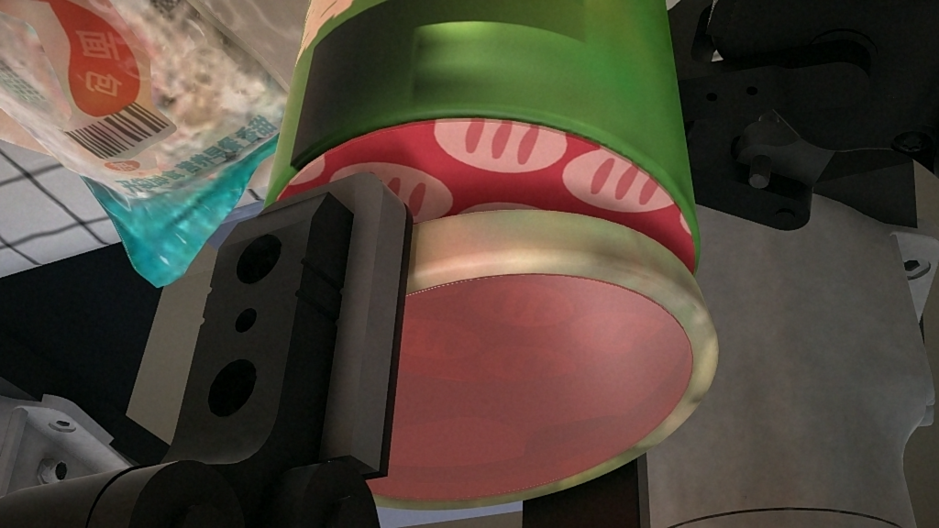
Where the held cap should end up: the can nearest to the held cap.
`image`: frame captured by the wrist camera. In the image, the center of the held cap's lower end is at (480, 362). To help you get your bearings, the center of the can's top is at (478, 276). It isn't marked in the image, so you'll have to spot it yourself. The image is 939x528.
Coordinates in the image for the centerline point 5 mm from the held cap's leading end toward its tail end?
(485, 390)
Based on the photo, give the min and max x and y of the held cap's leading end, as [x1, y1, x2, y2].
[248, 207, 701, 470]
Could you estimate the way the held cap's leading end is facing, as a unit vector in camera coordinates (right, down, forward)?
[-0.14, -0.77, 0.63]
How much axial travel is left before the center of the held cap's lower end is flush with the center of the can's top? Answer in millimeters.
10 mm
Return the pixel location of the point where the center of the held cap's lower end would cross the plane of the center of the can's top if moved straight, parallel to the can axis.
(483, 311)
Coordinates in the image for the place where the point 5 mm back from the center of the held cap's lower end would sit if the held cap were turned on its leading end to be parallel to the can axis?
(479, 391)
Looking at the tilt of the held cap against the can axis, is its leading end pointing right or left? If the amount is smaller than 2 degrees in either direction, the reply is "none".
Left
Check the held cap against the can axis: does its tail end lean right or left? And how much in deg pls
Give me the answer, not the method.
Right, 11 degrees
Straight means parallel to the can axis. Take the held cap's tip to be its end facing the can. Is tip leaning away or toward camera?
away
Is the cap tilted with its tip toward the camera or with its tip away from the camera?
It's tilted 3° with its tip away from the camera.
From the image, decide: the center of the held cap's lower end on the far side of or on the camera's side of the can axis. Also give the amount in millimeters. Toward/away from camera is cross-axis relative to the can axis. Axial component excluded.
Far side, 10 mm
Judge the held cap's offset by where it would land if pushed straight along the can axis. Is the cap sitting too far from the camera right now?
Yes
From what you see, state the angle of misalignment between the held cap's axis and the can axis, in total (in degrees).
11 degrees
